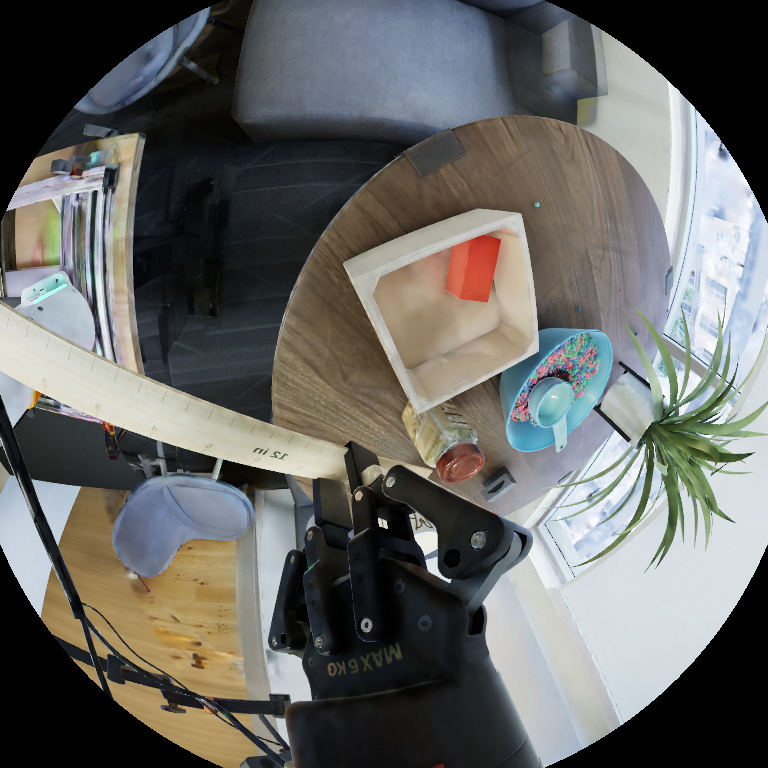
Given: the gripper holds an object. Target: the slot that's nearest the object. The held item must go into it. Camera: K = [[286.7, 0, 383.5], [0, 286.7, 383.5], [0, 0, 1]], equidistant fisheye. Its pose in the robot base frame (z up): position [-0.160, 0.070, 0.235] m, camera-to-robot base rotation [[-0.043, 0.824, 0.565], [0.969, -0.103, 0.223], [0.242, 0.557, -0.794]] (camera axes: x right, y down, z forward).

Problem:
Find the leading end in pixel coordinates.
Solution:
[419, 481]
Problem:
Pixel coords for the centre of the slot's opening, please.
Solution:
[496, 488]
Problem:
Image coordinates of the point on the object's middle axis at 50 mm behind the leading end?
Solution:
[384, 476]
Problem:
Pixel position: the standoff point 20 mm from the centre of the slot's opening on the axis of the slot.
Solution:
[493, 487]
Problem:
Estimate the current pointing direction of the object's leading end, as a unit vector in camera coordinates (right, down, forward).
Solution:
[0.59, 0.35, 0.73]
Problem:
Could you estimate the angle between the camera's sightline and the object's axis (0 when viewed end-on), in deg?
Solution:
29°
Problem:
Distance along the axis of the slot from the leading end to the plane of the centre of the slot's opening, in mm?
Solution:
Hard to tell from nearly end-on: about 208 to 257 mm. A side view would help.
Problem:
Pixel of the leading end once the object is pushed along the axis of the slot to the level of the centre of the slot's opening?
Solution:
[495, 490]
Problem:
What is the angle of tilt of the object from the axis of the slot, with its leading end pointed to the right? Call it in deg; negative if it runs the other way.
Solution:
-1
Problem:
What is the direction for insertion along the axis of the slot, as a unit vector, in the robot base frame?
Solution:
[0.67, 0.70, -0.23]
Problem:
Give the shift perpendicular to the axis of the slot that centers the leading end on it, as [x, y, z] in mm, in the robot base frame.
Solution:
[-2.8, 1.8, -2.8]
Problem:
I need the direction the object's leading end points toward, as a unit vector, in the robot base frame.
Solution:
[0.68, 0.69, -0.24]
